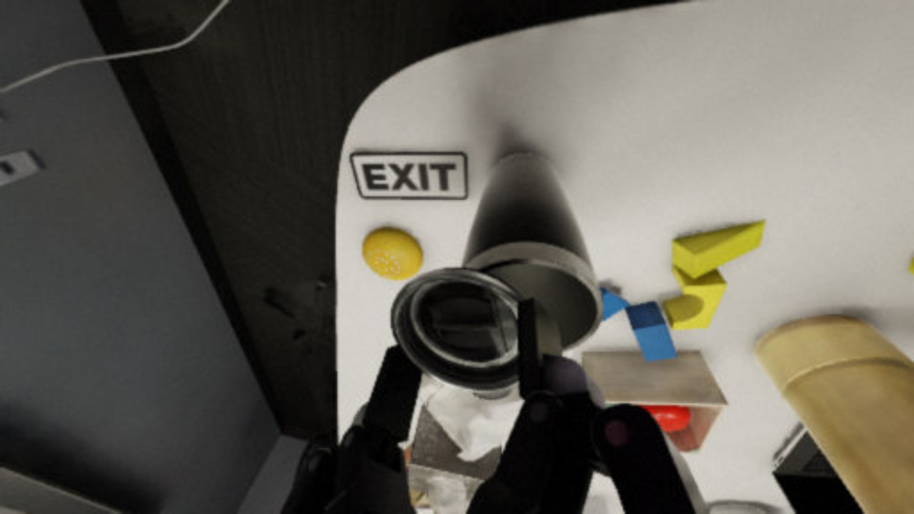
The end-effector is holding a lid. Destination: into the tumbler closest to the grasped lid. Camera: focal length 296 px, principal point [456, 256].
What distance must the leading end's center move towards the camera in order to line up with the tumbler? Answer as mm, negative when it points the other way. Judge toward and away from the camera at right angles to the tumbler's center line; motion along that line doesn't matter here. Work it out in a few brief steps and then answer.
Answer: Leading end at [467, 322], tumbler at [524, 314]
Gap along the axis ≈ 7.2 mm
Pushed straight in, it lands at [469, 311]
Its miss has a component of 1.3 px further from the camera
Scale that way ≈ 1.33 px/mm
Offset = 1.3 / 1.33 = 1.0 mm
Final answer: 1.0

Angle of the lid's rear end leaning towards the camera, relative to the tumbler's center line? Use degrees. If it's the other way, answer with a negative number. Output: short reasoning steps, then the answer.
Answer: Leading end at [467, 322]
10 mm back along its center line: [462, 337]
If it were straight, that would be at [465, 340]
The difference has a component of 2.3 px nearer to the camera
At about 1.32 px/mm, that's 2.3 / 1.32 = 1.7 mm
Its rear end leans asin(1.7 / 10) = 10° that way, so its leading end points further from the camera
Final answer: 10

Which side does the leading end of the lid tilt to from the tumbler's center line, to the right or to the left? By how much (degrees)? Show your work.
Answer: Leading end at [467, 322]
10 mm back along its center line: [462, 337]
If it were straight, that would be at [465, 340]
The difference has a component of 2.5 px to the left
At about 2.18 px/mm, that's 2.5 / 2.18 = 1.1 mm
Its rear end leans asin(1.1 / 10) = 6° that way, so its leading end points to the right
Final answer: Right, 6°
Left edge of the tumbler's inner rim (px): [458, 308]
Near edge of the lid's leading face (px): [469, 266]
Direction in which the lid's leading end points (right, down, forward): [0.27, -0.47, 0.84]
